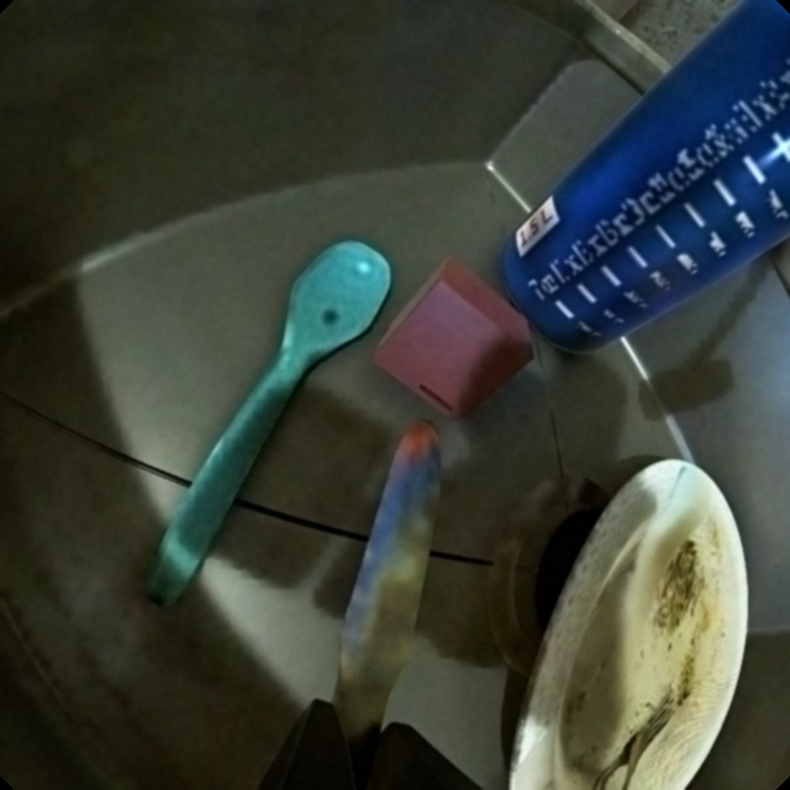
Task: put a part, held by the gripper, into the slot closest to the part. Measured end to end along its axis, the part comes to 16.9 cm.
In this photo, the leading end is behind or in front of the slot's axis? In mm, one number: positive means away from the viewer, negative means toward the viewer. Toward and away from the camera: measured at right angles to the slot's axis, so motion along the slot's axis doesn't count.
2.8
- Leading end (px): [428, 425]
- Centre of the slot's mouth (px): [436, 397]
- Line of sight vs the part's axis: 40 degrees
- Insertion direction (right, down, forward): [0.23, -0.57, 0.79]
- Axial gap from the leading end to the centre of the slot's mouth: 12.7 mm
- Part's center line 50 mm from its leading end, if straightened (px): [395, 547]
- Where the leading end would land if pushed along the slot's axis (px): [434, 403]
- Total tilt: 1 degree
